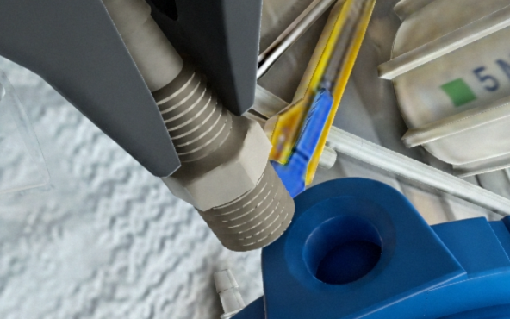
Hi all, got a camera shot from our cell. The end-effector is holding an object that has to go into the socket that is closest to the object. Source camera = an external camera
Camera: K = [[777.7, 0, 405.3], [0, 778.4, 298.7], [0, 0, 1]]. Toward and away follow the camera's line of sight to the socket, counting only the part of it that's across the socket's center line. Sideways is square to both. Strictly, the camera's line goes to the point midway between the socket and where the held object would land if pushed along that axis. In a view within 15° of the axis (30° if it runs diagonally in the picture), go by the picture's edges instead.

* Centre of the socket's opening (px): (339, 242)
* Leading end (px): (258, 222)
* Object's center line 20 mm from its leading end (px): (193, 127)
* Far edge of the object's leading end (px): (248, 200)
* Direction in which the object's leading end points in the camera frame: [0.32, 0.60, 0.73]
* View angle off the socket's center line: 35.4°
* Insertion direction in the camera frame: [0.17, 0.47, 0.87]
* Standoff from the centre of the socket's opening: 8.1 mm
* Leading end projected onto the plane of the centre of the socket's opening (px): (274, 249)
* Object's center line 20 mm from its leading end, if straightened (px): (210, 142)

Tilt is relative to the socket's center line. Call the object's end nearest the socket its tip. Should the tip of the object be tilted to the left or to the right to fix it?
The tip should be tilted to the left.

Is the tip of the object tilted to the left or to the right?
The tip is tilted to the right.

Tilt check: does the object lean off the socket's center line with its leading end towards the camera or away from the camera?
Towards

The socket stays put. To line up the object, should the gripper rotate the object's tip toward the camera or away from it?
Rotate the tip 13.5° away from the camera.
